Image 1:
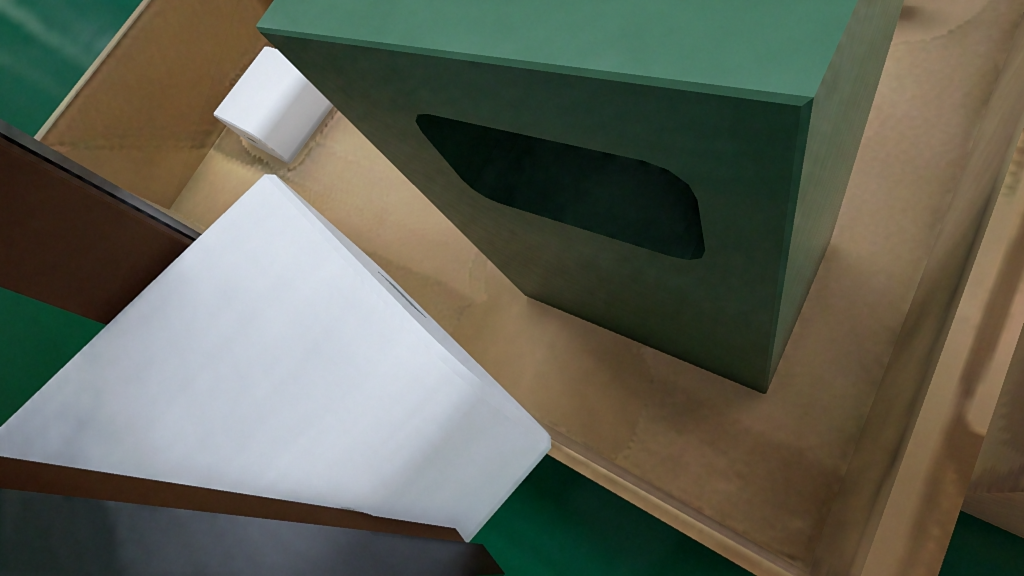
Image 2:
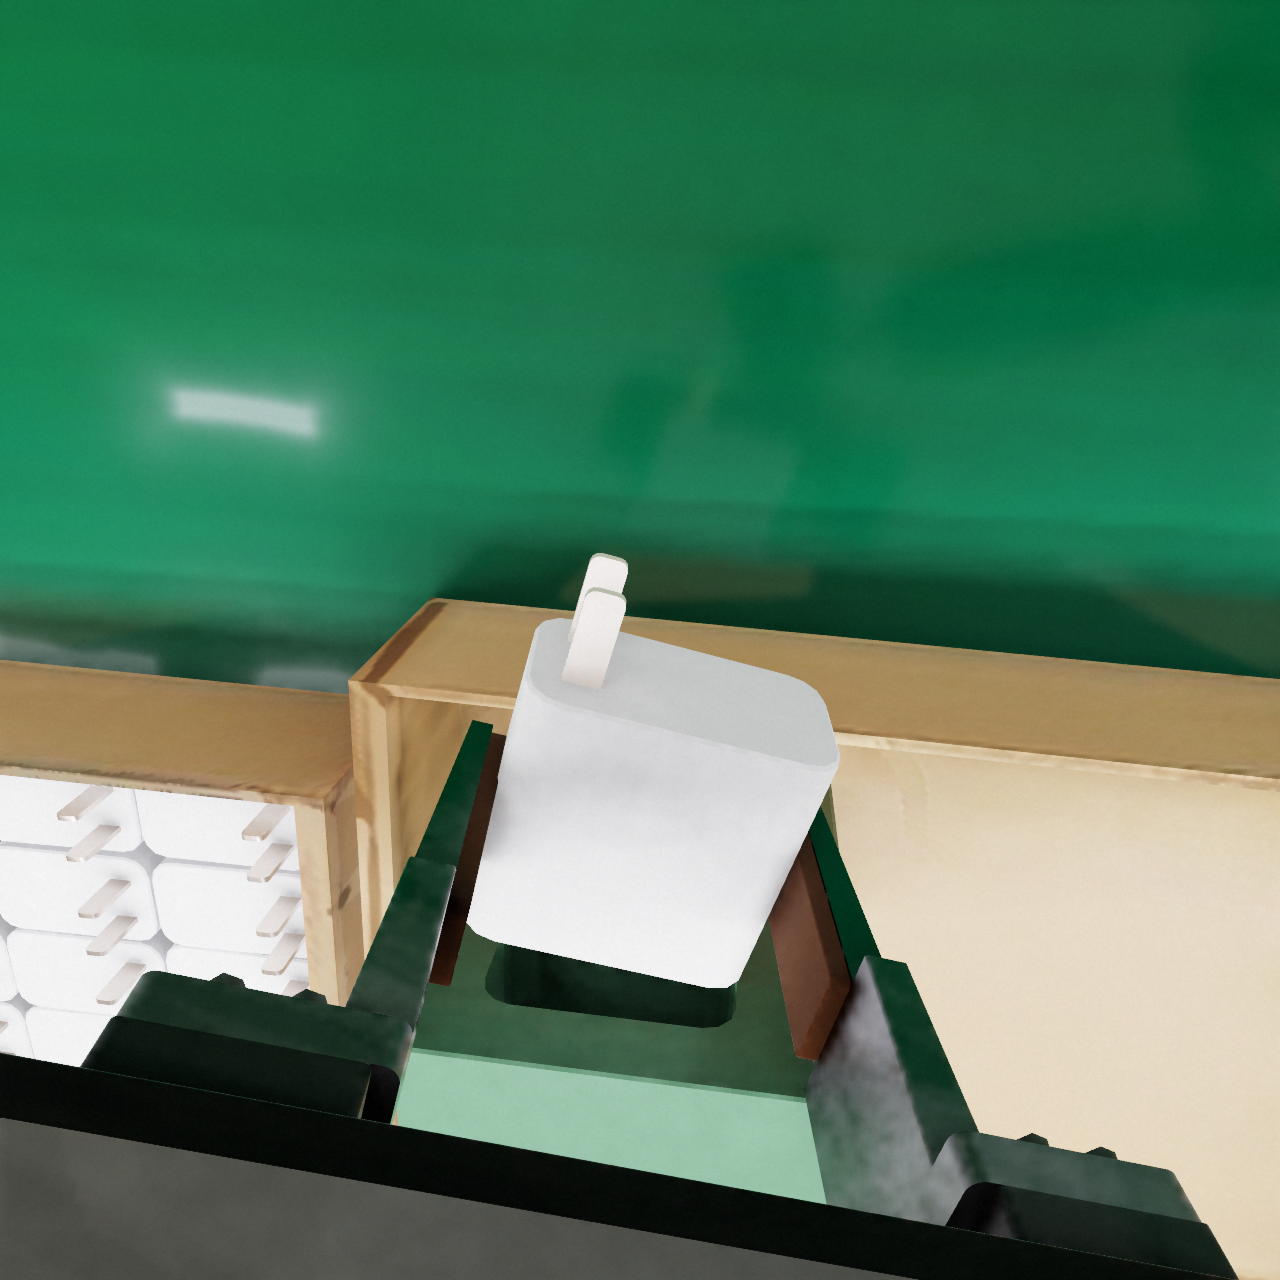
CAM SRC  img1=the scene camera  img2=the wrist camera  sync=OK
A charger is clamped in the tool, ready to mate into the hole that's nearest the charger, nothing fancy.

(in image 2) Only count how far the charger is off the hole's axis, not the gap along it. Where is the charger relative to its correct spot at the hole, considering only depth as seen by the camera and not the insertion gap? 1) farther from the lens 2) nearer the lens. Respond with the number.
2

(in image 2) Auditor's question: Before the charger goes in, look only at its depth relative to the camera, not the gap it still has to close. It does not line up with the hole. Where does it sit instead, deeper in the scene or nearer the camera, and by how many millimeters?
Nearer the camera, 20.2 mm

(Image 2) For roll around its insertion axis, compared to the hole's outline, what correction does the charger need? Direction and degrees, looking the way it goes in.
Clockwise 7°

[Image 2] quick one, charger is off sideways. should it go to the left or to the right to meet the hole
to the right

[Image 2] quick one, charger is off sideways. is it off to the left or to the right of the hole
to the left

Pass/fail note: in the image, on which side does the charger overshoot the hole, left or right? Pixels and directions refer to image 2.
Left

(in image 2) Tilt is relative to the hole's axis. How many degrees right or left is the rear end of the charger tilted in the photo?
13° right.

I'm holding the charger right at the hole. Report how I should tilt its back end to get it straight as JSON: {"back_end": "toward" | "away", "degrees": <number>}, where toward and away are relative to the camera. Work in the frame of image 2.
{"back_end": "away", "degrees": 7}

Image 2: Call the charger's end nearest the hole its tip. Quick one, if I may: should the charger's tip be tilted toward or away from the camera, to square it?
Toward
